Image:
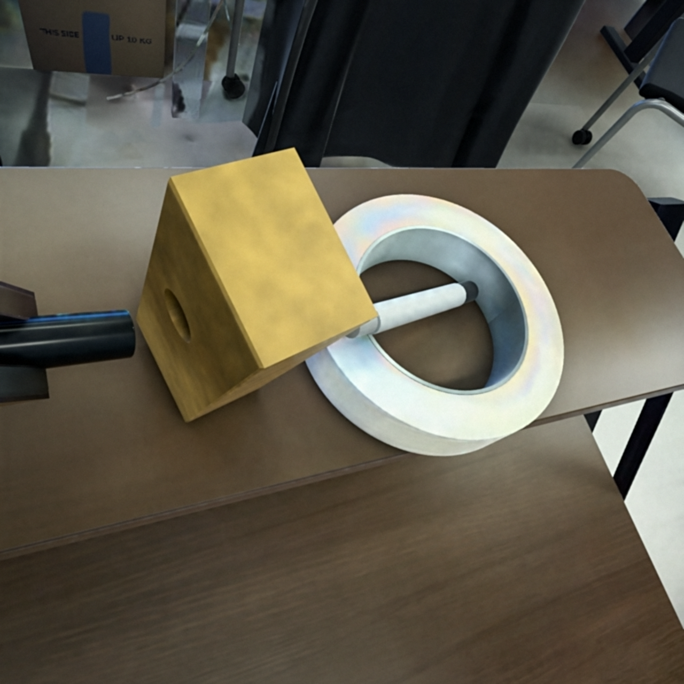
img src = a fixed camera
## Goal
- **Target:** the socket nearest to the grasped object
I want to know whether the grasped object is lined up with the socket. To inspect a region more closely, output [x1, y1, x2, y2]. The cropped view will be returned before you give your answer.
[0, 240, 290, 530]
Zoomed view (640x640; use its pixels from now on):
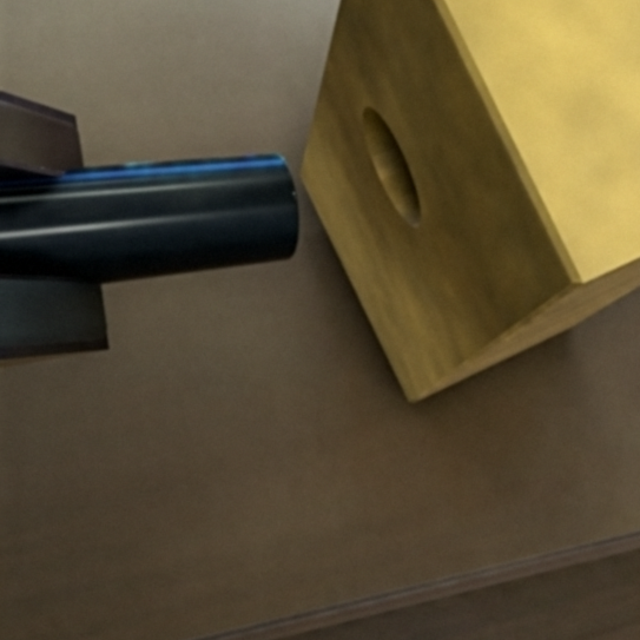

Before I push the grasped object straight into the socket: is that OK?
Not yet. Tilt the grasped object's rear end 15° down in the image and 8° away from the camera, pivoting on its leading end. Move the grasped object 2.3 mm away from the camera. Then push it straight in.
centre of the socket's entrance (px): [391, 167]
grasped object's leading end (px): [282, 206]
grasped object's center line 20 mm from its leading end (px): [76, 227]
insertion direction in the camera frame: [0.80, -0.38, 0.48]
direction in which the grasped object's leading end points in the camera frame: [0.78, -0.12, 0.62]
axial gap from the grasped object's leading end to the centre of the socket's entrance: 13.2 mm
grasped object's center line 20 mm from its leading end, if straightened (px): [89, 278]
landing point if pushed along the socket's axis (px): [395, 164]
